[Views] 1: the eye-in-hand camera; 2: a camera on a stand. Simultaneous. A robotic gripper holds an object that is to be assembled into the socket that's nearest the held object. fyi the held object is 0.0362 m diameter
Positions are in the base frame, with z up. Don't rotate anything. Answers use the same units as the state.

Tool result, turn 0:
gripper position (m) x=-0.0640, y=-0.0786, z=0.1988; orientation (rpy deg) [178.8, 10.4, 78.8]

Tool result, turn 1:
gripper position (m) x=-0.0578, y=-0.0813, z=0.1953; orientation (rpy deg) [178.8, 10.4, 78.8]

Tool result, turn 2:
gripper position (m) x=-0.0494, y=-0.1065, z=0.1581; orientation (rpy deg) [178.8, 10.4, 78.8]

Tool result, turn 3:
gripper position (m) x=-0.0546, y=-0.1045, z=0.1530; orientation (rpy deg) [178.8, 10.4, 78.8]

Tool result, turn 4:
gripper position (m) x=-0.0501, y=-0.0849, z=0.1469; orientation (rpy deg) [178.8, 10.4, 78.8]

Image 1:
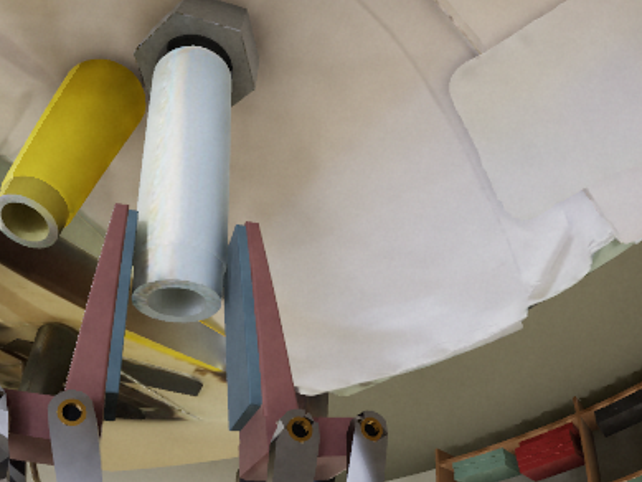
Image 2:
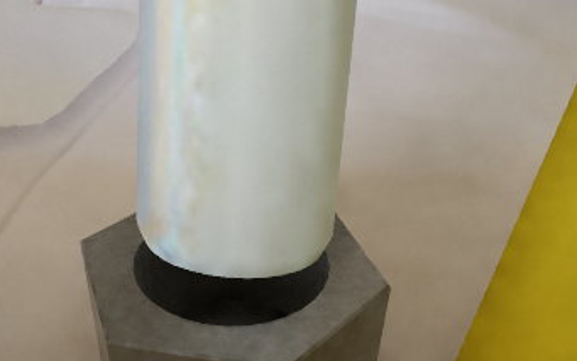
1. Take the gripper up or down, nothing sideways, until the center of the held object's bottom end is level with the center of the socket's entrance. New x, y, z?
x=-0.0501, y=-0.0849, z=0.1420
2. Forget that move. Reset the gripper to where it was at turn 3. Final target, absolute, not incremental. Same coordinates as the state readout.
x=-0.0546, y=-0.1045, z=0.1530
